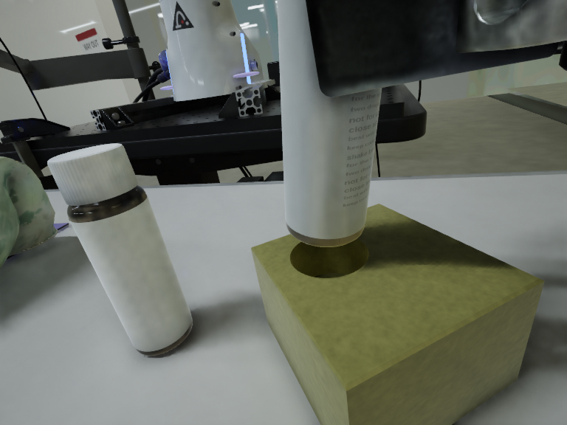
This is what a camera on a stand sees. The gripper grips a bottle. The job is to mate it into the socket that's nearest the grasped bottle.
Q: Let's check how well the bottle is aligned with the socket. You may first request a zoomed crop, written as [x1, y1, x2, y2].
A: [160, 10, 450, 300]
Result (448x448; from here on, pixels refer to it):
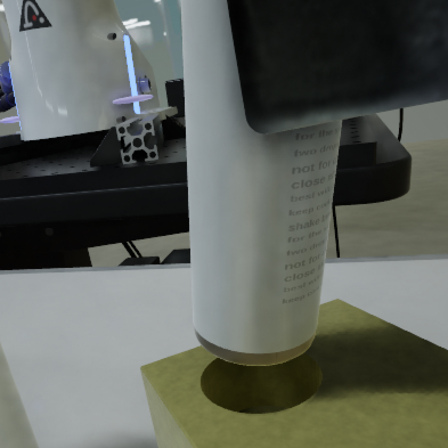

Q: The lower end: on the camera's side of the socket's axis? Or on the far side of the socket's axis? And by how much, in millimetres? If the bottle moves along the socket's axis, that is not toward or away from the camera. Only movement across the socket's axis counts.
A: 0 mm

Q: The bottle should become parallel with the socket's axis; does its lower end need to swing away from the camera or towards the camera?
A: Towards

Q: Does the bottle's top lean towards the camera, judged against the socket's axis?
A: Yes

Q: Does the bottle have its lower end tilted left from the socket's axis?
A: Yes

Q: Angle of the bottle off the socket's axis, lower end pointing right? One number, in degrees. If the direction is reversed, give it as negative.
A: -7

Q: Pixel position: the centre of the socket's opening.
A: [259, 375]

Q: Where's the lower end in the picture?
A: [253, 334]

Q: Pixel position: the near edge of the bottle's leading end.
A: [256, 370]

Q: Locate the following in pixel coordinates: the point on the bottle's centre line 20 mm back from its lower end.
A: [257, 239]

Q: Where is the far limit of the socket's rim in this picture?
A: [256, 345]

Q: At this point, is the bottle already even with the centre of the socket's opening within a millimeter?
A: No

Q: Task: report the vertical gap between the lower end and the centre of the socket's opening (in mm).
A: 10

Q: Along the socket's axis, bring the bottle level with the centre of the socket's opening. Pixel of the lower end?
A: [257, 374]

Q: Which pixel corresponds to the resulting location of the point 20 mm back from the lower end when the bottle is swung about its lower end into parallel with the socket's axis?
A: [243, 237]
